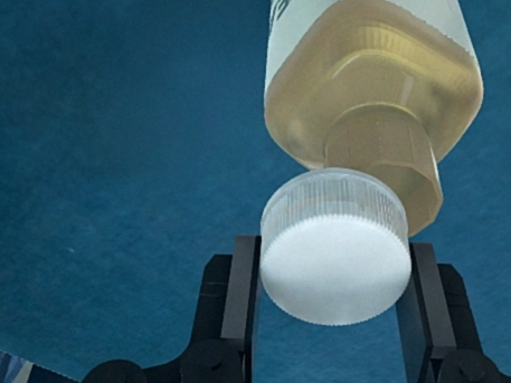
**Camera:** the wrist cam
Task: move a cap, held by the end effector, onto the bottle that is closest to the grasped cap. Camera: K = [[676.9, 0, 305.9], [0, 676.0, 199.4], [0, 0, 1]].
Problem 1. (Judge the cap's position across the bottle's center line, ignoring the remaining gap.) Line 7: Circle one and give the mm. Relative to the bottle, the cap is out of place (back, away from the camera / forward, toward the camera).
Forward, toward the camera, 2.4 mm
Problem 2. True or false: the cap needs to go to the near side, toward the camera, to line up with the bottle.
False
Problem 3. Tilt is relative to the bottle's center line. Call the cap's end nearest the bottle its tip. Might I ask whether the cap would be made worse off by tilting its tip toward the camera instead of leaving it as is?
No
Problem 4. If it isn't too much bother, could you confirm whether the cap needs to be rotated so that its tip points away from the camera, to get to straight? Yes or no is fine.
No
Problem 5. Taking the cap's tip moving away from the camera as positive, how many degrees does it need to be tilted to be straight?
-8.6°
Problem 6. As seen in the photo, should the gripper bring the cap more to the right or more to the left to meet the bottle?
It should bring it more to the right.
